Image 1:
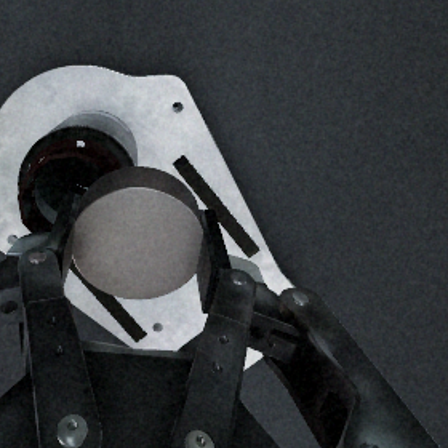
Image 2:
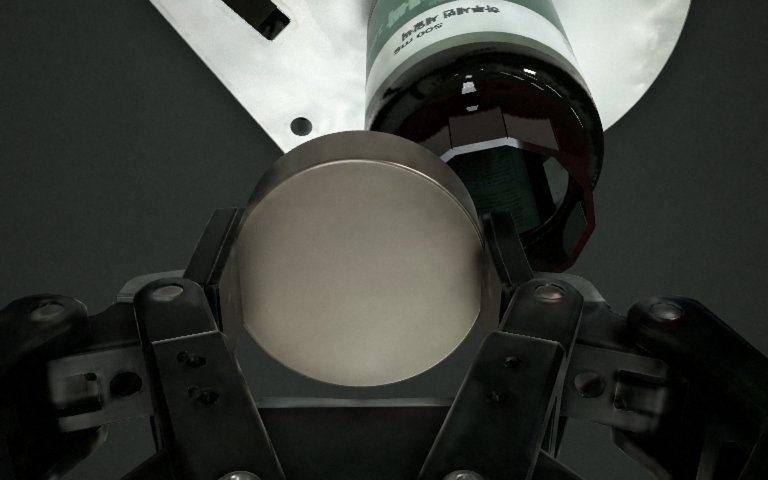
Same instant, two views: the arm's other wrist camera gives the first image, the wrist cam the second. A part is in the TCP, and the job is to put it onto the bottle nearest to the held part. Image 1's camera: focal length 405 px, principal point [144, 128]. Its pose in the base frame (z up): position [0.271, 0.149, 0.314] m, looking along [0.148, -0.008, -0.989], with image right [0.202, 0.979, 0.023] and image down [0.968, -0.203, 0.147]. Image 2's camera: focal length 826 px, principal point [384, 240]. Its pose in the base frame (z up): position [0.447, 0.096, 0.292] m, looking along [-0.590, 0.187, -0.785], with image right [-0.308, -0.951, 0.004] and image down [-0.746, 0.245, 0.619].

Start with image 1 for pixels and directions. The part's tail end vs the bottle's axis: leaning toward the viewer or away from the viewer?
Away
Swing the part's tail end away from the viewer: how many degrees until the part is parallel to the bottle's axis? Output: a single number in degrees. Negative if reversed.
-13
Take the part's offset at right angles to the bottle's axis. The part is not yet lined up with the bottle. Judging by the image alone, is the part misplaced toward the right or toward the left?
Toward the right
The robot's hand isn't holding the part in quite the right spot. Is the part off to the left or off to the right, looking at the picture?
It's off to the right.
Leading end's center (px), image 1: [138, 221]
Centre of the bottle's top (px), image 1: [70, 203]
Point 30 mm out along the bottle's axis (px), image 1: [57, 228]
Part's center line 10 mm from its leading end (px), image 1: [138, 235]
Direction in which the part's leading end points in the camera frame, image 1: [0.00, -0.36, 0.93]
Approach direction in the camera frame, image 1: [-0.02, -0.15, 0.99]
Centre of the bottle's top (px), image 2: [495, 224]
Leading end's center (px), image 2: [361, 243]
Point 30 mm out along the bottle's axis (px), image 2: [510, 310]
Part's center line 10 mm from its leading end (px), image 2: [360, 263]
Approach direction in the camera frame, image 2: [0.00, -0.62, 0.79]
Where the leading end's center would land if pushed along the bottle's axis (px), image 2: [361, 218]
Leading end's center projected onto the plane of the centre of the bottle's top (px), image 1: [138, 213]
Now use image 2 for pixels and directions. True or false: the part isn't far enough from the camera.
True
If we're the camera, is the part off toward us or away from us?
toward us
